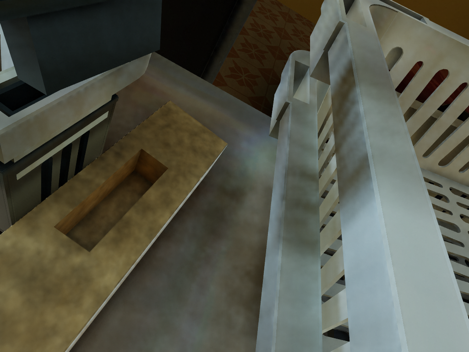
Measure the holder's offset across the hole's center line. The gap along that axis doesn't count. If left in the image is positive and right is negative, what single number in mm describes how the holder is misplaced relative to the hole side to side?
+14.7 mm

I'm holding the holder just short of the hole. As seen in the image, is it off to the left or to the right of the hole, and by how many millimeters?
To the left, 14.7 mm

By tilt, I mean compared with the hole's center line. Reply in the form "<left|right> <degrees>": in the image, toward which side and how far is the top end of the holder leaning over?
left 12

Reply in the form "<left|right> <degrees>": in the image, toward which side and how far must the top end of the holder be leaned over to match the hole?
right 12

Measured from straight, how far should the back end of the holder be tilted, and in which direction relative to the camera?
10°, toward the camera

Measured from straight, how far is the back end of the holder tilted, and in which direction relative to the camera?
10°, away from the camera

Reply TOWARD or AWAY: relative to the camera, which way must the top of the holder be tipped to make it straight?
TOWARD

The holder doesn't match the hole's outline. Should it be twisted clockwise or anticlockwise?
anticlockwise

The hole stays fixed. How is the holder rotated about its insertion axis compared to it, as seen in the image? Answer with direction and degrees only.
clockwise 5 degrees
